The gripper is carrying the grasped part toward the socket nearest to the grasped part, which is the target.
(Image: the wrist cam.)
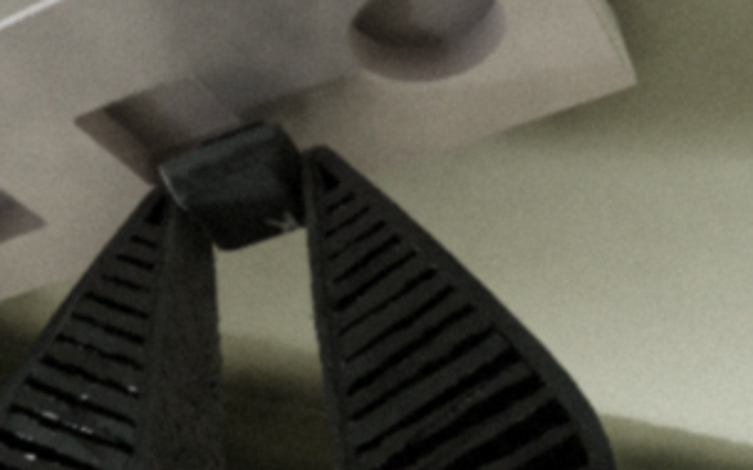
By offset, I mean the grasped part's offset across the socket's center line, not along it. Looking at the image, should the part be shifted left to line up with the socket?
Yes
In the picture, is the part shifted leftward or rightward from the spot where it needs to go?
It's shifted rightward.
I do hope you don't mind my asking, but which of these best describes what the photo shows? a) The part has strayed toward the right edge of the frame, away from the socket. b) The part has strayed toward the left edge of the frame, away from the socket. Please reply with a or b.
a
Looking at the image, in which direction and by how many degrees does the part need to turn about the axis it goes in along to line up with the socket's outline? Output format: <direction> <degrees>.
counterclockwise 3.8
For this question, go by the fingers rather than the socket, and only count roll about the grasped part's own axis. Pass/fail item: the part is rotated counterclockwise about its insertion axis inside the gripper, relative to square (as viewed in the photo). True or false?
True
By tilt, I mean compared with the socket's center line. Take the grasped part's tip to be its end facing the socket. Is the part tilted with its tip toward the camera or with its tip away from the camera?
It's tilted 7.8° with its tip away from the camera.
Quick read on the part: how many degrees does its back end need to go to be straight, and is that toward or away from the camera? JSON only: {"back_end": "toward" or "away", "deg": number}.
{"back_end": "away", "deg": 7.8}
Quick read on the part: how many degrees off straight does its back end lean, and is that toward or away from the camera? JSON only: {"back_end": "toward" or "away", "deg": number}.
{"back_end": "toward", "deg": 7.8}
